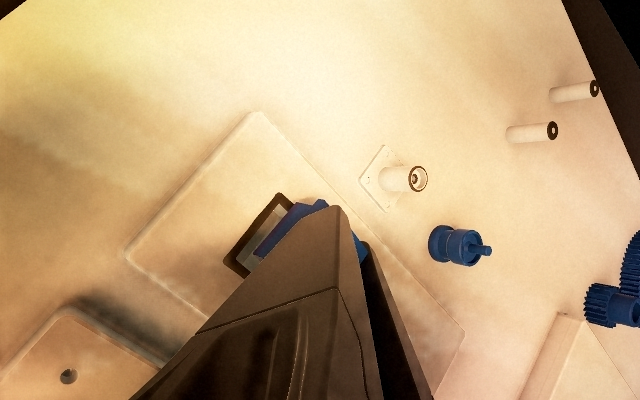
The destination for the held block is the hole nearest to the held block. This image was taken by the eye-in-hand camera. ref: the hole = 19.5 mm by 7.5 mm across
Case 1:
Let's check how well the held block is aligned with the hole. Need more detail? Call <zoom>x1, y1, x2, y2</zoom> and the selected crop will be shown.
<zoom>190, 150, 360, 320</zoom>
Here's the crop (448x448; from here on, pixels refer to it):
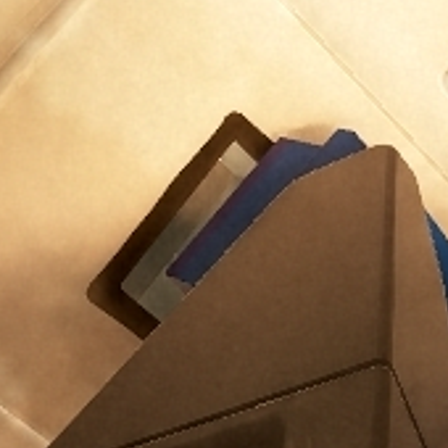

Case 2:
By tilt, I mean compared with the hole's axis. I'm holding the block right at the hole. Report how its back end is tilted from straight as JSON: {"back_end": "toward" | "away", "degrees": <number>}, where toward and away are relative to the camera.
{"back_end": "away", "degrees": 7}

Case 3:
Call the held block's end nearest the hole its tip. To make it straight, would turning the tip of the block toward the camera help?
No

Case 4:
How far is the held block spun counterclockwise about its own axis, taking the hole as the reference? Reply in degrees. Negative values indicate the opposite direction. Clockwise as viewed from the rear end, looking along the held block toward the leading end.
-3

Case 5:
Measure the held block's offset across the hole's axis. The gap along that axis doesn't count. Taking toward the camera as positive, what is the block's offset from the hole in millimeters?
-1.8 mm

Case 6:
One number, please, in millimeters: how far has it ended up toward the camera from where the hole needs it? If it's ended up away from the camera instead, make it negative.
-1.8 mm
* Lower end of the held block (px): (243, 224)
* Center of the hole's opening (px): (203, 232)
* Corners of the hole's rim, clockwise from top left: (235, 137), (282, 182), (170, 330), (117, 287)
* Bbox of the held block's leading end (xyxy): [164, 136, 315, 314]
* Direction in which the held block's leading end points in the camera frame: [-0.62, -0.12, 0.78]
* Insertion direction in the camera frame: [-0.54, -0.04, 0.84]
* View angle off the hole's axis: 26°
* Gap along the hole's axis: 4.6 mm
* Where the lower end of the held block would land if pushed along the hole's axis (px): (222, 219)
